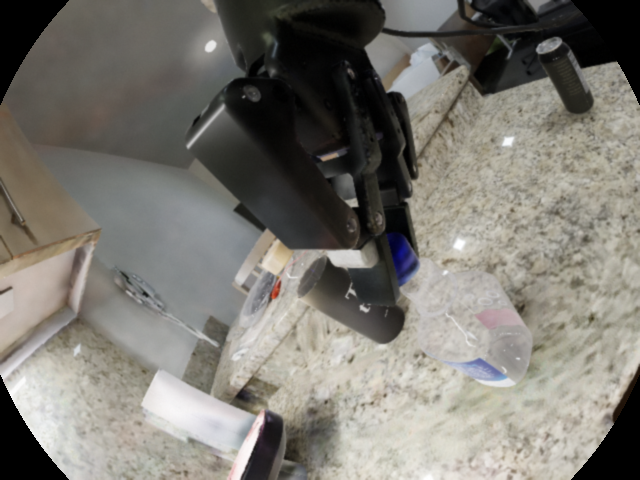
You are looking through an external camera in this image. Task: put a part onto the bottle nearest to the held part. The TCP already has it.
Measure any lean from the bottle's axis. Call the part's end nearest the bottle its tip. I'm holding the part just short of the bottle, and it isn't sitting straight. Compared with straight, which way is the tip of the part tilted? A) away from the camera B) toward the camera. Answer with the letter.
B

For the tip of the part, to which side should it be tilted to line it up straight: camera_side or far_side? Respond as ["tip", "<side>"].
["tip", "far_side"]

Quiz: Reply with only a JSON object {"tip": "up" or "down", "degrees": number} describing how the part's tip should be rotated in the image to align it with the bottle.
{"tip": "up", "degrees": 19}

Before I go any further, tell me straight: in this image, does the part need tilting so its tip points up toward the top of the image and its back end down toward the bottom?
Yes
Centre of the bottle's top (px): (416, 276)
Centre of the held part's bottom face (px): (395, 275)
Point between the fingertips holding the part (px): (392, 279)
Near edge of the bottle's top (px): (427, 285)
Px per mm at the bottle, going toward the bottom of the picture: 1.7
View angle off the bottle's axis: 52 degrees
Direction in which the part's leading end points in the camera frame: [0.55, 0.83, 0.10]
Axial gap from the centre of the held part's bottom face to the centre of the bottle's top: 12.8 mm
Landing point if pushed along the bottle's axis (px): (409, 286)
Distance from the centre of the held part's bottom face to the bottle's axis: 7.0 mm
